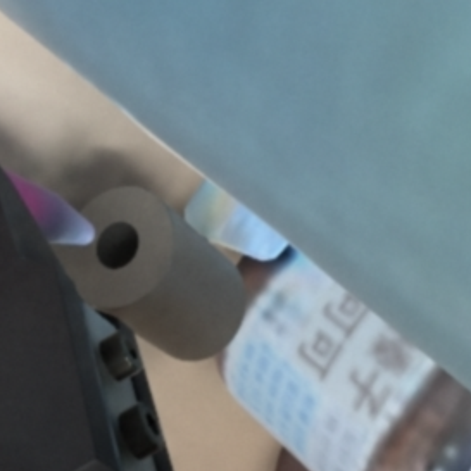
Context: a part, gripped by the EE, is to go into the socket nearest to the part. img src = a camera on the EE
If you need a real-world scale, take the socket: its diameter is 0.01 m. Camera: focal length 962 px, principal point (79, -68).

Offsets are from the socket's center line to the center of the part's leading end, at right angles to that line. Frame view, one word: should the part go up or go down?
up
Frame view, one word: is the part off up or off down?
down
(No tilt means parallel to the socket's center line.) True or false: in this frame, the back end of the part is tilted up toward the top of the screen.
False
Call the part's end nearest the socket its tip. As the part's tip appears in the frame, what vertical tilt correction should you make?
Tip tilted down
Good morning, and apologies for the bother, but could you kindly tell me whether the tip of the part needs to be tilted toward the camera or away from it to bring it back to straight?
Toward
